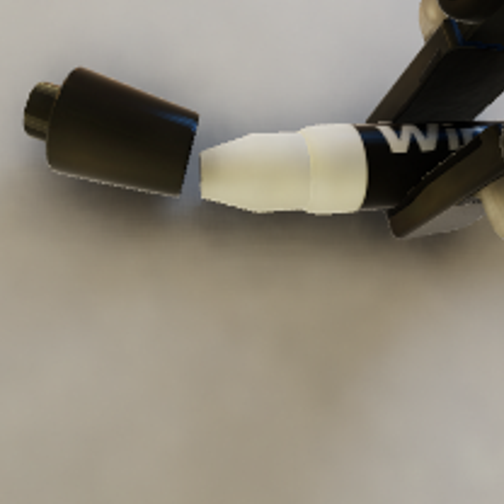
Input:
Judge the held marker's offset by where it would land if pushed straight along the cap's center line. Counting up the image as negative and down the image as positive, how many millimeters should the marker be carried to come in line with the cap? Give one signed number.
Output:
-3 mm
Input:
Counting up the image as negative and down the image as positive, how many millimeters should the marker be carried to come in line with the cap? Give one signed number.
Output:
-3 mm
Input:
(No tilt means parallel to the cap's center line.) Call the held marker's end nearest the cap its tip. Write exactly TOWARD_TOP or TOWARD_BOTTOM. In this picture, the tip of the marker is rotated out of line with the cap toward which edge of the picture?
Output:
TOWARD_BOTTOM
